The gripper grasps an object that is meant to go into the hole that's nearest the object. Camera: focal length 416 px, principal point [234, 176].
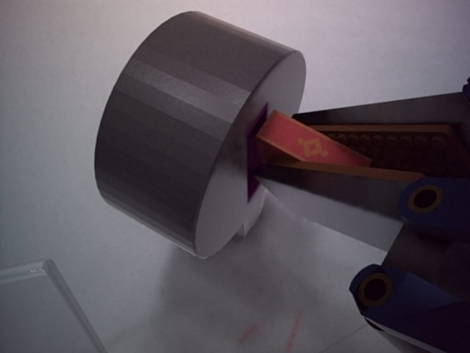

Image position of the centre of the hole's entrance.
[256, 159]
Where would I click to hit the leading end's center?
[268, 153]
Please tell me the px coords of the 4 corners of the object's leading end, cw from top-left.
[273, 108], [278, 166], [264, 187], [254, 136]
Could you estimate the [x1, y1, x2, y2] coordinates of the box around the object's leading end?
[254, 108, 278, 187]
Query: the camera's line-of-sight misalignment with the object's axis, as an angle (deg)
75 degrees
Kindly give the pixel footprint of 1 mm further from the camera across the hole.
0.7
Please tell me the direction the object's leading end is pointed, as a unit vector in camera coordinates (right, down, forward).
[-0.82, -0.48, 0.31]
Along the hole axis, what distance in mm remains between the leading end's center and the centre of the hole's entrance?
3 mm
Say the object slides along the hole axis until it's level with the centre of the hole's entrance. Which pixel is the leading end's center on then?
[259, 149]
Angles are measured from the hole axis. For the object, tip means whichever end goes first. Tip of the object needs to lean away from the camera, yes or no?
No
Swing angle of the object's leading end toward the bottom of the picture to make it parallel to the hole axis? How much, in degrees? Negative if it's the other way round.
3
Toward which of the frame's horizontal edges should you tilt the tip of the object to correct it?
Toward the bottom edge
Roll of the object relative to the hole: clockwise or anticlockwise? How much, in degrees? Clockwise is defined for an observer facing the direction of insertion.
anticlockwise, 8 degrees
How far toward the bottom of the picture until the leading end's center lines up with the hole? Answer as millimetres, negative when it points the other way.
4
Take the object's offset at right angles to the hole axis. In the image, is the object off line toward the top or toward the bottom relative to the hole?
Toward the top
